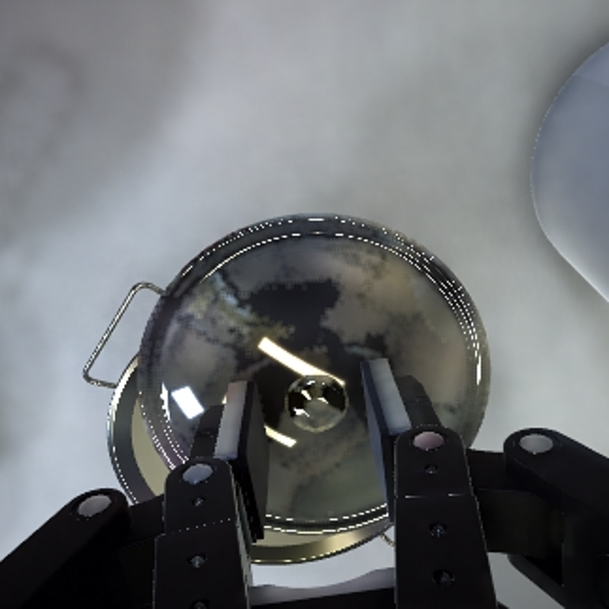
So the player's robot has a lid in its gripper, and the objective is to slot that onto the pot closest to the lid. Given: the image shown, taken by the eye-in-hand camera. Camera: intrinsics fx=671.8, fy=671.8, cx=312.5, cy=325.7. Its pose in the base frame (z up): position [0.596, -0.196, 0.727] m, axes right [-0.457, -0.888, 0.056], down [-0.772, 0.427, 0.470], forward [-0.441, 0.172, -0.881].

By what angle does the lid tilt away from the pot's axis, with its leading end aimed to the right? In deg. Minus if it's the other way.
0.6

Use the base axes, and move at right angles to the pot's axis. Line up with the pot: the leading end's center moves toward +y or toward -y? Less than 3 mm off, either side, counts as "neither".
+y

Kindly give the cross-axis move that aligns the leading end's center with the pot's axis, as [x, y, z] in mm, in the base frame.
[-19.2, 21.1, 0.0]

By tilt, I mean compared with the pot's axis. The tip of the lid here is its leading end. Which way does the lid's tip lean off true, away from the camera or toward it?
Away

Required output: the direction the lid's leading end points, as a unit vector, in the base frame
[-0.13, 0.05, -0.99]

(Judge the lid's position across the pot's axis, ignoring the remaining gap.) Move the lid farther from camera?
Yes

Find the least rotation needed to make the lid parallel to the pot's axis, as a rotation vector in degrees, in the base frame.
[-3, -7, 0]
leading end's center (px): [315, 387]
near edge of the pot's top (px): [267, 291]
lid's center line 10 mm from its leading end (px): [316, 404]
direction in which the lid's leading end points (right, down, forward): [-0.04, -0.35, 0.94]
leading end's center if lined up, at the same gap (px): [279, 468]
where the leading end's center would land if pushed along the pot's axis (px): [312, 365]
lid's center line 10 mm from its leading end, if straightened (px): [317, 409]
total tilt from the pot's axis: 7.7°
